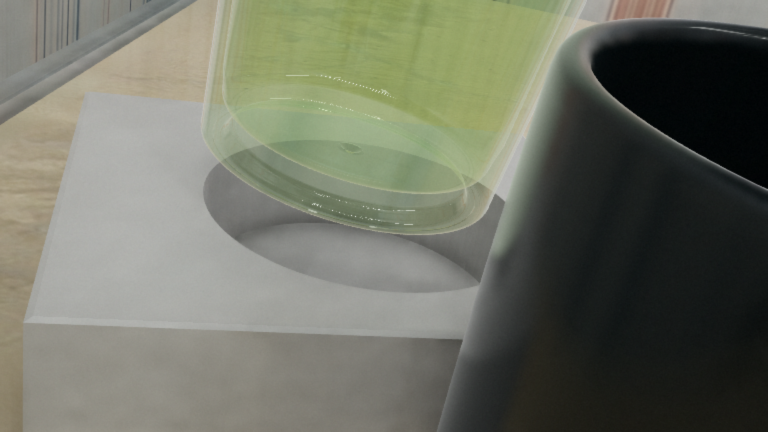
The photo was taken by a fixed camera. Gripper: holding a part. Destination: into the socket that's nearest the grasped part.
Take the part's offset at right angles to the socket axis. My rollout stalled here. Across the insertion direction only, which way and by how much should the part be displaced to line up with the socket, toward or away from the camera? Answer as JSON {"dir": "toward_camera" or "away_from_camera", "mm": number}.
{"dir": "toward_camera", "mm": 3.6}
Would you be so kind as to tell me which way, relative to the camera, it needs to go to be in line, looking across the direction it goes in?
Toward the camera
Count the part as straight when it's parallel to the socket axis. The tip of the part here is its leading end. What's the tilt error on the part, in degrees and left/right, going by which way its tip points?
6° left
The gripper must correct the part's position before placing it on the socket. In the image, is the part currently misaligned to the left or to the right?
To the left
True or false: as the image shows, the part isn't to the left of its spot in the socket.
False
